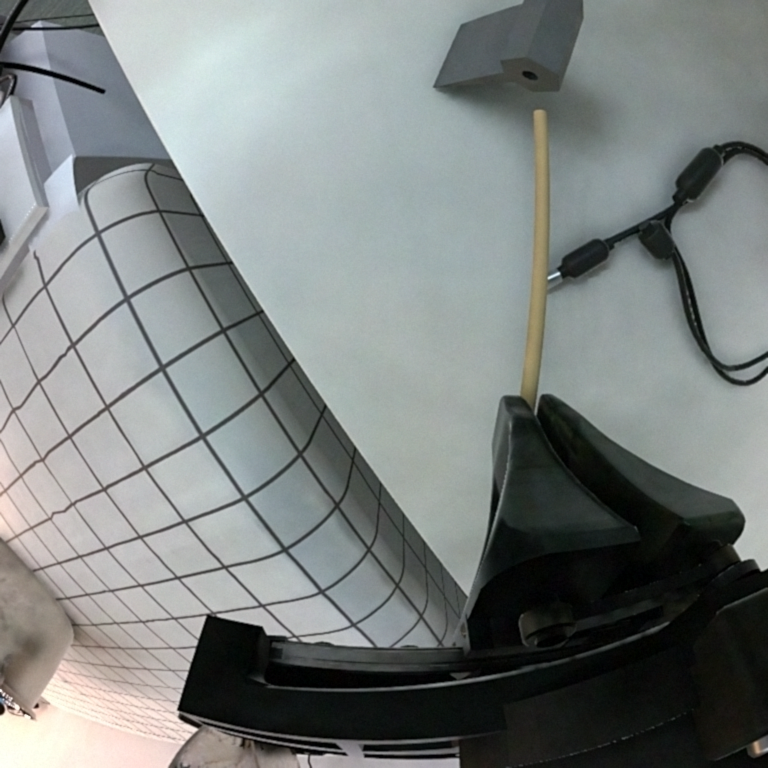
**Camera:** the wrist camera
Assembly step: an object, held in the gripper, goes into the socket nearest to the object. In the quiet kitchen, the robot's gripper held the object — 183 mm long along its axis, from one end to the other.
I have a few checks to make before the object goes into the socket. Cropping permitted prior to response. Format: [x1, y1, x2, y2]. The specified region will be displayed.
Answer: [430, 20, 610, 200]
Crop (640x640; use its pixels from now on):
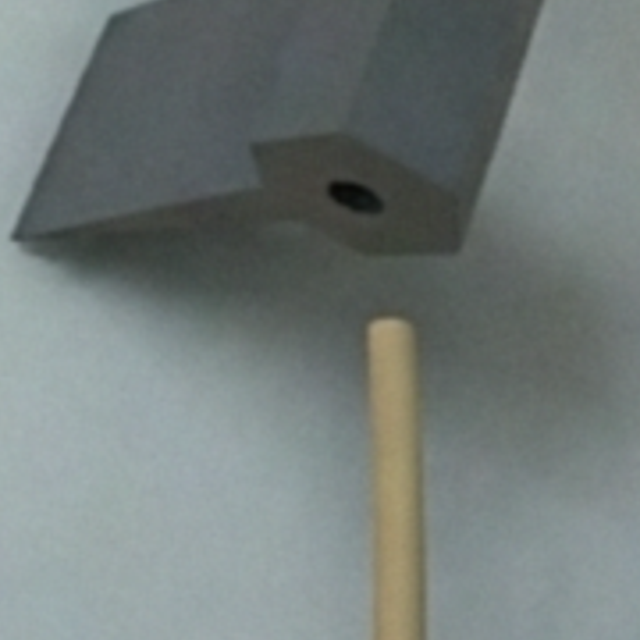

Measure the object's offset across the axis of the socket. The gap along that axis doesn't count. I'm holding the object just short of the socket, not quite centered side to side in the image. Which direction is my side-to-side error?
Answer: Rightward.

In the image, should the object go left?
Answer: Yes

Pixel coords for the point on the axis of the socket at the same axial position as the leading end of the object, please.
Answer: (326, 274)

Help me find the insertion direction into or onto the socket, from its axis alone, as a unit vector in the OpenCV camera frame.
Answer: [0.35, -0.88, -0.33]

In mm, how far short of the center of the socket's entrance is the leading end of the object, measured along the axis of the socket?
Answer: 9 mm

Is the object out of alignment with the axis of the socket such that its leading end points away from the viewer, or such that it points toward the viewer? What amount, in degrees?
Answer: Away, 4°

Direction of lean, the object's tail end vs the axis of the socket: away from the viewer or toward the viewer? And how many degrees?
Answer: Toward, 4°

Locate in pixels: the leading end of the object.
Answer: (391, 330)

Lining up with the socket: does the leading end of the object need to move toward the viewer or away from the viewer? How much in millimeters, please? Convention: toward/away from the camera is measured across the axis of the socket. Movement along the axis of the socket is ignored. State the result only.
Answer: Toward, 6 mm

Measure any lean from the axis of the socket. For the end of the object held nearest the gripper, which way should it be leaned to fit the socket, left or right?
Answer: left

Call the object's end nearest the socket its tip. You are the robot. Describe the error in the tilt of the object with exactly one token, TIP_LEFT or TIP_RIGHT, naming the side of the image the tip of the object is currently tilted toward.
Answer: TIP_LEFT

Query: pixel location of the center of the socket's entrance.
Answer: (355, 197)

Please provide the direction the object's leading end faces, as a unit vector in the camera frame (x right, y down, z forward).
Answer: [0.05, -0.97, -0.23]

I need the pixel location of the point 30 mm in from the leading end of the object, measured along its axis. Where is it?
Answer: (399, 631)
